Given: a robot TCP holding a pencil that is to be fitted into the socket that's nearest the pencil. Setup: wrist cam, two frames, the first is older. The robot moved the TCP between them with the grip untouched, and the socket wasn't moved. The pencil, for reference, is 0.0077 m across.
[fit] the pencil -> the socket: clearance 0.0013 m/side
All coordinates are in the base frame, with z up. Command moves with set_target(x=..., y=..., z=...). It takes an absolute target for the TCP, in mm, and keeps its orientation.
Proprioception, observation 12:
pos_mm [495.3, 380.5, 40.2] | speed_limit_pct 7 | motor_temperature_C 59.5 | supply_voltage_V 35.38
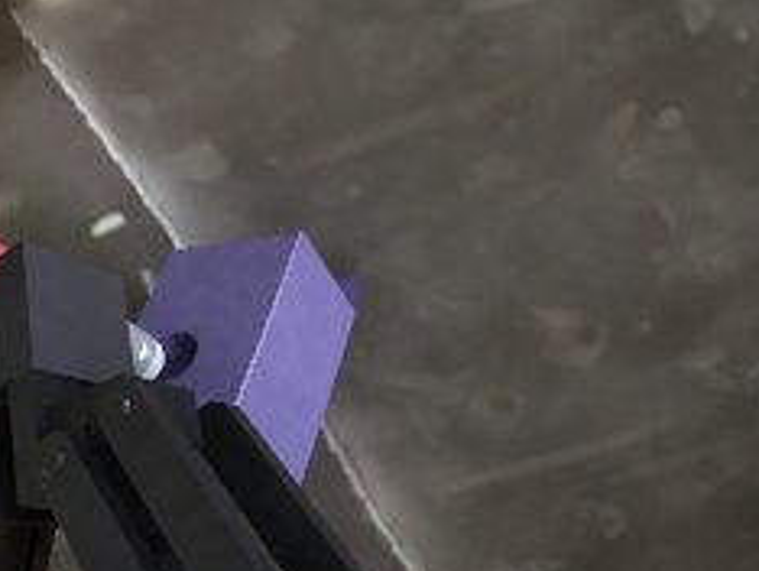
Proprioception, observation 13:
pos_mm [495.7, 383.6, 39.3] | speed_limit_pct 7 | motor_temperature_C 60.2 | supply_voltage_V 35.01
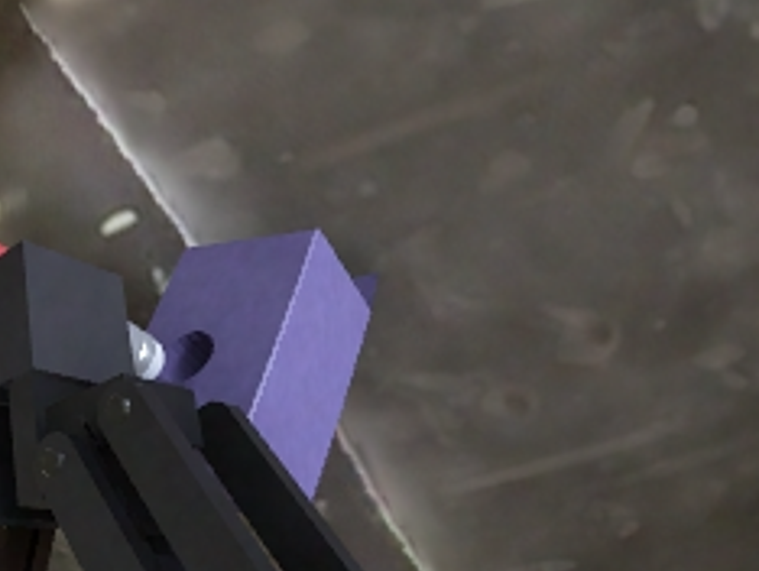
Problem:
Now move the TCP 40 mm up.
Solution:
set_target(x=495.7, y=383.6, z=79.3)
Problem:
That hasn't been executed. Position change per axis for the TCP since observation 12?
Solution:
[0.4, 3.1, -0.9]
